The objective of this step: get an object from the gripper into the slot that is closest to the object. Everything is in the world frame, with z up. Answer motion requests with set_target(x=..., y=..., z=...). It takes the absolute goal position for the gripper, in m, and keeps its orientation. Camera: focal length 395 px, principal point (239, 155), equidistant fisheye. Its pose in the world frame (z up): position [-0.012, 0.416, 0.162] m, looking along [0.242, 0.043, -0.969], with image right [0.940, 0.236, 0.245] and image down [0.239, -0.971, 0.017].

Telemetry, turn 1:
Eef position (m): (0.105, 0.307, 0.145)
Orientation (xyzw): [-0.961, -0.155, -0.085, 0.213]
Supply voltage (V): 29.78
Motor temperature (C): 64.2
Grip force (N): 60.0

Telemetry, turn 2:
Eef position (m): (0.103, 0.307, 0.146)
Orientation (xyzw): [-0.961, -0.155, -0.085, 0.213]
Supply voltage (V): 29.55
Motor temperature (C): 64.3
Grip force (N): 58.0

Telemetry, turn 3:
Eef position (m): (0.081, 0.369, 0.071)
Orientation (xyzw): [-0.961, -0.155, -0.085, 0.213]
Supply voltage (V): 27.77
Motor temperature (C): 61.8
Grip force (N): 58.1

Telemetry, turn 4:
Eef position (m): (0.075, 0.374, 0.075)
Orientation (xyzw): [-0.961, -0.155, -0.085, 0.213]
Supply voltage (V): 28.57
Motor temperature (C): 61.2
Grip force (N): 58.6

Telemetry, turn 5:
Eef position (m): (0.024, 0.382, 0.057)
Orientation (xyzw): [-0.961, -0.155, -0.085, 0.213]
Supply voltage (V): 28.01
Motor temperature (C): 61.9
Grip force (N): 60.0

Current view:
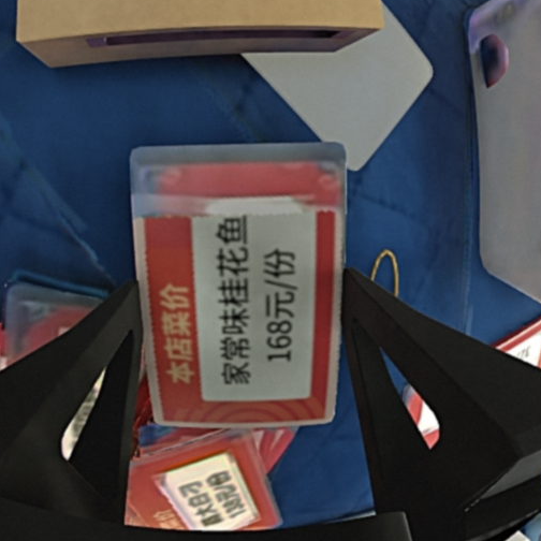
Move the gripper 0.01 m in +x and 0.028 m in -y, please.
set_target(x=0.034, y=0.354, z=0.057)

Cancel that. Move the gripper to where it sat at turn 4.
set_target(x=0.075, y=0.374, z=0.075)

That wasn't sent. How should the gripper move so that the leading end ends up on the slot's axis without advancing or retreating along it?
set_target(x=0.023, y=0.382, z=0.060)
